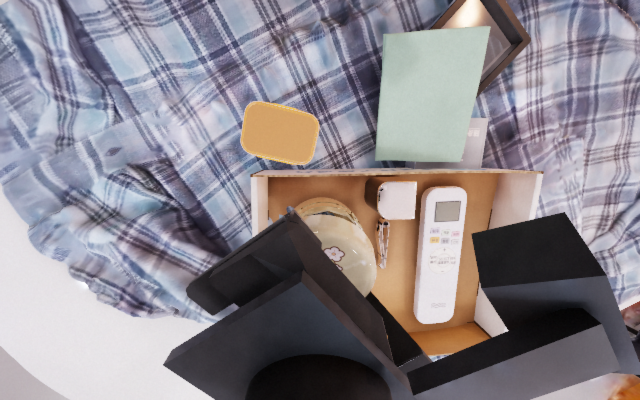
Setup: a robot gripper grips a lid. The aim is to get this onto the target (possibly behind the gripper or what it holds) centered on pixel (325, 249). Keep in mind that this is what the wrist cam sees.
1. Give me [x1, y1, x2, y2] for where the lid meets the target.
[220, 140, 400, 320]
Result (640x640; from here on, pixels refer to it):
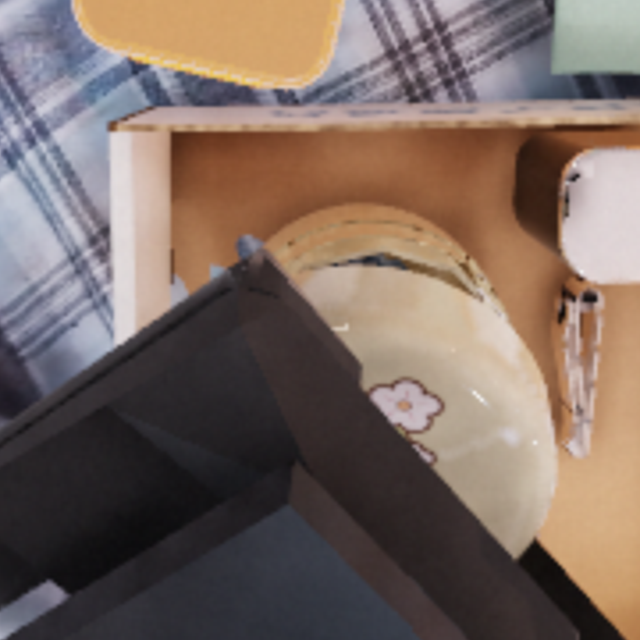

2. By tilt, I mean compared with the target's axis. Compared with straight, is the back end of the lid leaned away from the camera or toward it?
Away from the camera

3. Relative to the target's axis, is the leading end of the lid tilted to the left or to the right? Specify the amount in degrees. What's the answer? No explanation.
Right, 14 degrees

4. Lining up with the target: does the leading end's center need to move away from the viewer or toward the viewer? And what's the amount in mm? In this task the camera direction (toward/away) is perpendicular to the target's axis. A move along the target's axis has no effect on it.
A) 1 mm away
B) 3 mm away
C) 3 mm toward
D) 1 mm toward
B

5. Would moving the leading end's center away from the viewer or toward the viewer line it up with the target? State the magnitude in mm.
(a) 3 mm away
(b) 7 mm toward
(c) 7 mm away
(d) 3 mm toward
a

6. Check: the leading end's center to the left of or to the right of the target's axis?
Left

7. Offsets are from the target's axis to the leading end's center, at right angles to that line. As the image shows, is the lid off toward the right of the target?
No
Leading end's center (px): (367, 419)
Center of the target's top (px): (375, 390)
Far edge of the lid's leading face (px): (406, 546)
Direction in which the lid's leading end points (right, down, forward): [0.10, -0.45, 0.89]
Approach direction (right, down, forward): [-0.09, -0.22, 0.97]
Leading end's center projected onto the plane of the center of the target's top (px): (358, 382)
